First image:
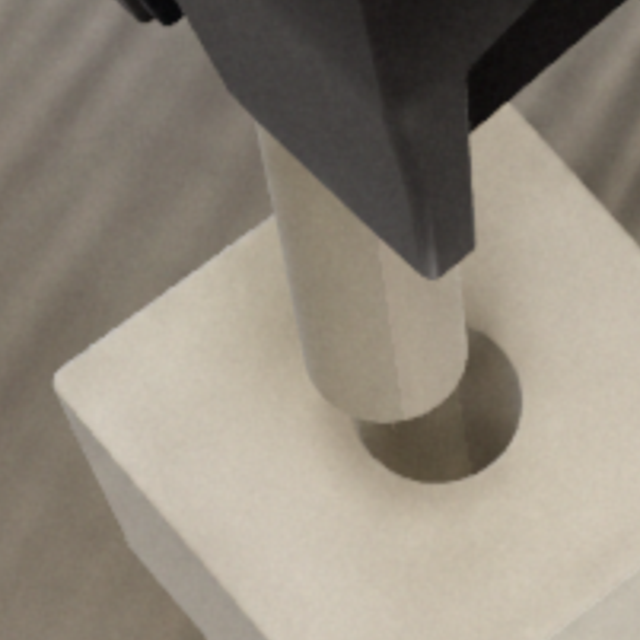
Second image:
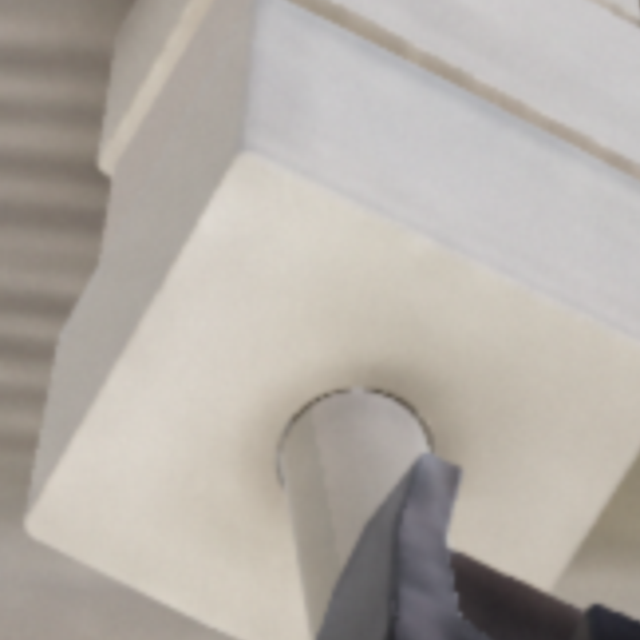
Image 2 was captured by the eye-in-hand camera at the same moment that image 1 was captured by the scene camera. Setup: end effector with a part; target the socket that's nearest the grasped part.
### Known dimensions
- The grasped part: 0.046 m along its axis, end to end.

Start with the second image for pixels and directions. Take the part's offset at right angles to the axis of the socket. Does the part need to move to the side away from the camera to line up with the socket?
Yes

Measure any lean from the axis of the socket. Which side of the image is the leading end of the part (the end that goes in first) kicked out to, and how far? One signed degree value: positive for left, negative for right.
5°
